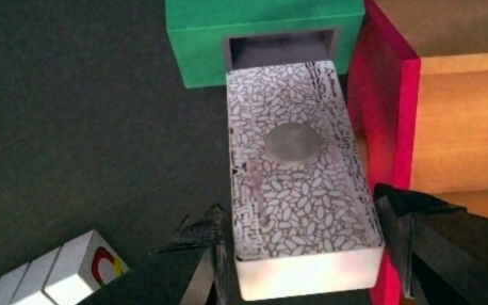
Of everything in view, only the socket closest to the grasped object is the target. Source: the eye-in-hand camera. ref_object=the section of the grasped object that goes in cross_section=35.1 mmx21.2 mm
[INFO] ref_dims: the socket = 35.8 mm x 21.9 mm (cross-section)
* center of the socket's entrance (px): (280, 50)
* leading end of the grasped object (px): (280, 88)
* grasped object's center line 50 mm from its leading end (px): (300, 211)
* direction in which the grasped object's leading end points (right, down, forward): [-0.09, -0.75, 0.65]
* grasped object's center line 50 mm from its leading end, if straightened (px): (298, 235)
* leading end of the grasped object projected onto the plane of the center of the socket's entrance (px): (275, 45)
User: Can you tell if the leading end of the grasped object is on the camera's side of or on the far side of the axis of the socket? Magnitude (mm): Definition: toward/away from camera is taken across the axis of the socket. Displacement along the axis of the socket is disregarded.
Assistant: camera's side, 4 mm
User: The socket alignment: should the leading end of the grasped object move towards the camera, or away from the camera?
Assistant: away
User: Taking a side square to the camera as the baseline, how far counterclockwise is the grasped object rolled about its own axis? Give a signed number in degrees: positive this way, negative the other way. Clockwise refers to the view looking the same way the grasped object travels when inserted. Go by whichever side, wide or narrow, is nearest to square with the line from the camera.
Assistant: -5
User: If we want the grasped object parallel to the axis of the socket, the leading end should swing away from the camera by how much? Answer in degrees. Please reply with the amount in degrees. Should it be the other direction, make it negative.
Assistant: -21
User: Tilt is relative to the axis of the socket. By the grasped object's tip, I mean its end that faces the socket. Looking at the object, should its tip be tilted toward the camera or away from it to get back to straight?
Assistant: toward
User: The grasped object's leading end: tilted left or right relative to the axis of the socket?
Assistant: left
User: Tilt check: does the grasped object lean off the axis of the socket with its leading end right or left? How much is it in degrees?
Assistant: left, 2 degrees
